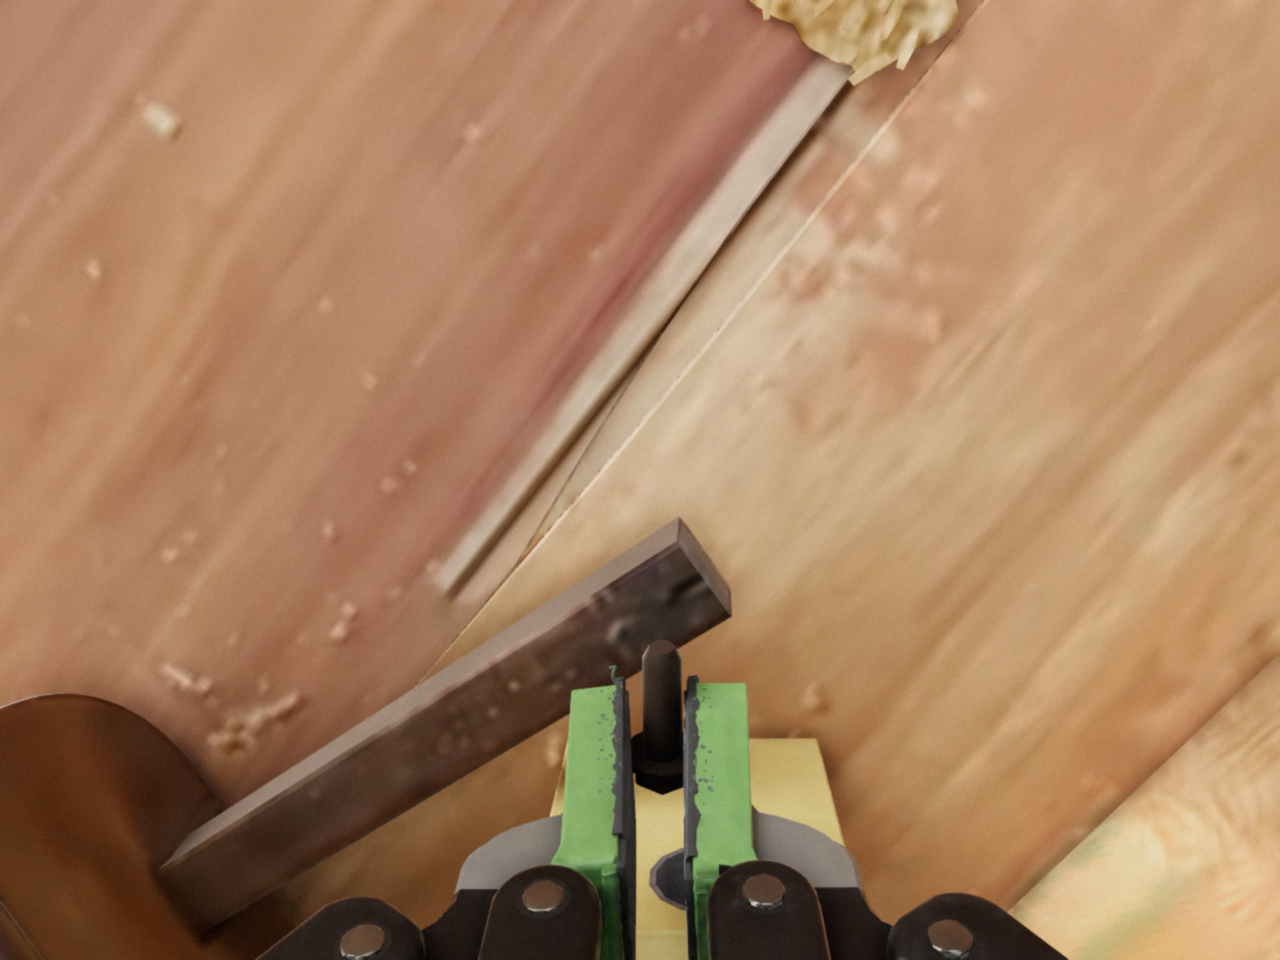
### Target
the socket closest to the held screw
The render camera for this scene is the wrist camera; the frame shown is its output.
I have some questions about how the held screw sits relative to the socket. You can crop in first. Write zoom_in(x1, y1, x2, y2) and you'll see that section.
zoom_in(420, 470, 910, 960)
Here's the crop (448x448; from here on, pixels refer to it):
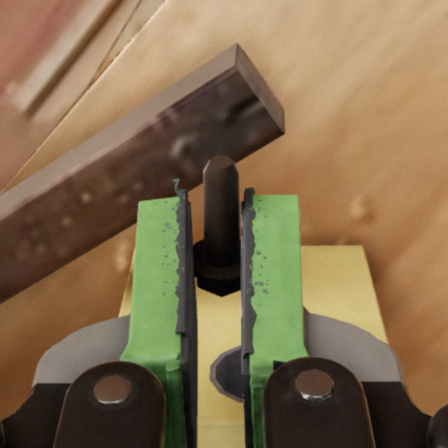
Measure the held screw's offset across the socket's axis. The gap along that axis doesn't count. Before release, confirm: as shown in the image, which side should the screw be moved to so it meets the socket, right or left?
Right
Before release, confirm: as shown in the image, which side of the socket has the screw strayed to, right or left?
Left
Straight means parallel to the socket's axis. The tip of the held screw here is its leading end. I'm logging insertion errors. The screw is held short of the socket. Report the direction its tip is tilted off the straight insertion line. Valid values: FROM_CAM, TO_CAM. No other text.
FROM_CAM
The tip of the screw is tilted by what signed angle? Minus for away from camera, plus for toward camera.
-11°
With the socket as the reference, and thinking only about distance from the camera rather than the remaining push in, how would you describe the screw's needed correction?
Further from the camera
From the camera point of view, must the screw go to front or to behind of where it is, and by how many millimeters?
To behind, 10.0 mm
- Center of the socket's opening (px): (261,372)
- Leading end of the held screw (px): (222,279)
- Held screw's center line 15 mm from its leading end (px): (221,202)
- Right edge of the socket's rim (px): (309,372)
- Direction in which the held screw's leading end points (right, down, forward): [0.02, 0.91, 0.40]
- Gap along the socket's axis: 23.6 mm
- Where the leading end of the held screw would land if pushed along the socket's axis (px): (225,408)
